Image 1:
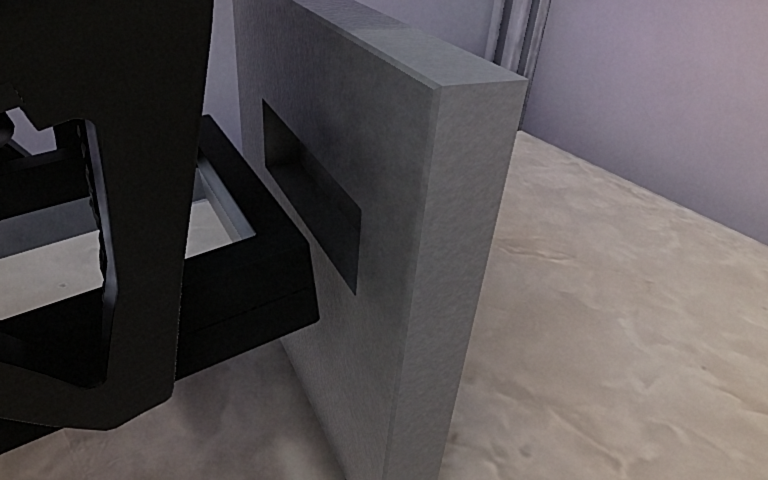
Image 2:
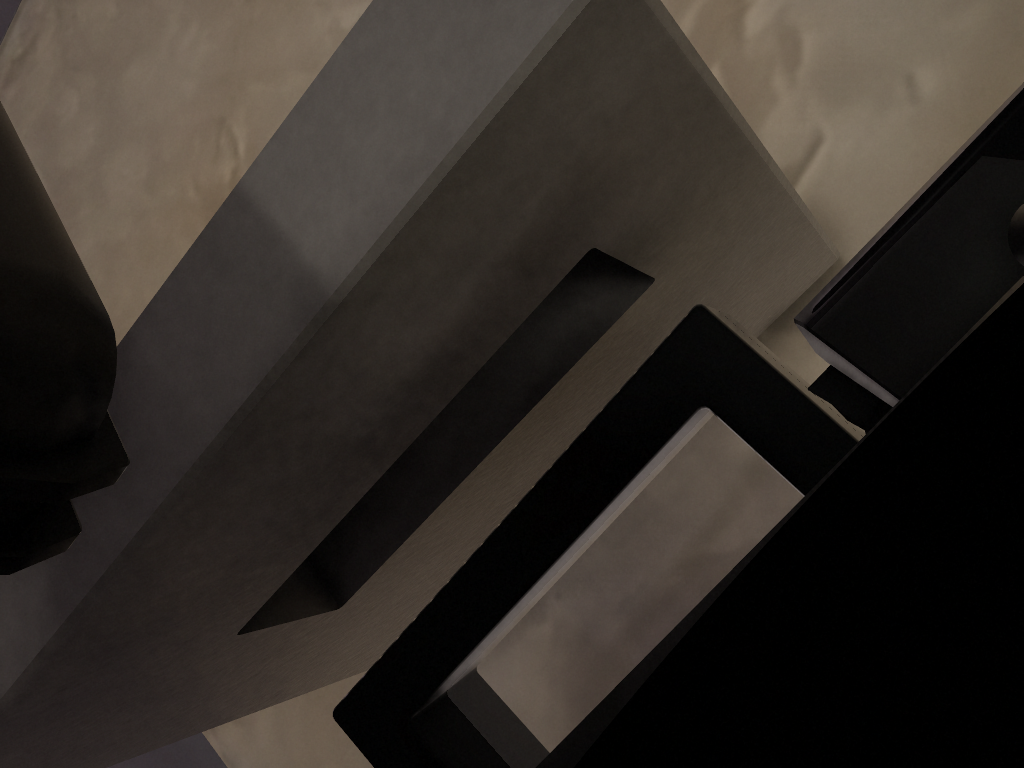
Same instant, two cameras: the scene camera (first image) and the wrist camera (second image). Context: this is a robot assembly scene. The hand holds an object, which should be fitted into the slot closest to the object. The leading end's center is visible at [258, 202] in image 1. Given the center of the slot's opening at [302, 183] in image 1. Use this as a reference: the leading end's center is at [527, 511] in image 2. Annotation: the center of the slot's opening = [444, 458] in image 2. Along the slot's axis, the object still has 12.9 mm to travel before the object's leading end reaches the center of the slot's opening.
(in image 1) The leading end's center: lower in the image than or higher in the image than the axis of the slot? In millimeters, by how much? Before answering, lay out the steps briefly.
Leading end at [258, 202], slot at [302, 183]
Gap along the axis ≈ 12.9 mm
Pushed straight in, it lands at [307, 195]
Its miss has a component of 12.7 px toward the bottom of the picture
Scale that way ≈ 3.89 px/mm
Offset = 12.7 / 3.89 = 3.3 mm
Final answer: 3.3 mm lower
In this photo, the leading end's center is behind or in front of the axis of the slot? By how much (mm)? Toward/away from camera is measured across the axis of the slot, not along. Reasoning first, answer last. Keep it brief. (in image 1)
Image 1: leading end at [258, 202], slot at [302, 183]
Image 2: leading end at [527, 511], slot at [444, 458]
Let g be the gap along the axis, d the offset away from image 1's camera, and s the offset downward in image 1
s ≈ 3.3 mm
In image 1 it looks 11.4 mm out along the axis: 0.95 g + 0.3 d = 11.4
In image 2 it looks 4.3 mm across the axis (right is positive): -0.58 d + 0.81 s = 4.3
Solving: g = 12.9 mm, d = -2.8 mm
Final answer: 2.8 mm in front
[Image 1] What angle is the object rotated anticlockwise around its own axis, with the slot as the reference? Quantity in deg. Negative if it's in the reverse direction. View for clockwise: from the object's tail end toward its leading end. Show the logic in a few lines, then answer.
Across its leading end, its midline runs from [250, 164] to [265, 237]
Matched to the slot, that would run from [249, 164] to [265, 238]
So it's rolled about 1° clockwise
Final answer: -1
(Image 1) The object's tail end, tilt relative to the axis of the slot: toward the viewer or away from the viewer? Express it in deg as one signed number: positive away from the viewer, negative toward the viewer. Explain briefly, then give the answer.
If it were straight, the object would be seen about 78° from end-on
It's seen about 79° from end-on
Its tail end leans 79 - 78 = 1° away from the viewer, so its leading end points toward the viewer
Final answer: +1
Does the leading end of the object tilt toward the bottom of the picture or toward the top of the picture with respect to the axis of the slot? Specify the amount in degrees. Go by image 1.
8 deg up
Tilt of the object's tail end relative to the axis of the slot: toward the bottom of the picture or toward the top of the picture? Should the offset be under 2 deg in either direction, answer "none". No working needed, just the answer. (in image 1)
down
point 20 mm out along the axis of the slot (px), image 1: [224, 194]
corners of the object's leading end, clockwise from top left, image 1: [209, 112], [310, 241], [321, 321], [225, 179]
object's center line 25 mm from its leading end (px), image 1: [153, 235]
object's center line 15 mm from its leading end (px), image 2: [611, 596]
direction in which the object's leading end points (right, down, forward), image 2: [-0.69, -0.68, 0.25]
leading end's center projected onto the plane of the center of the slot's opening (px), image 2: [469, 437]
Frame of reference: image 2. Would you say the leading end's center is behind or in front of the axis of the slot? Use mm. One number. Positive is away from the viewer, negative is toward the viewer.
-0.4
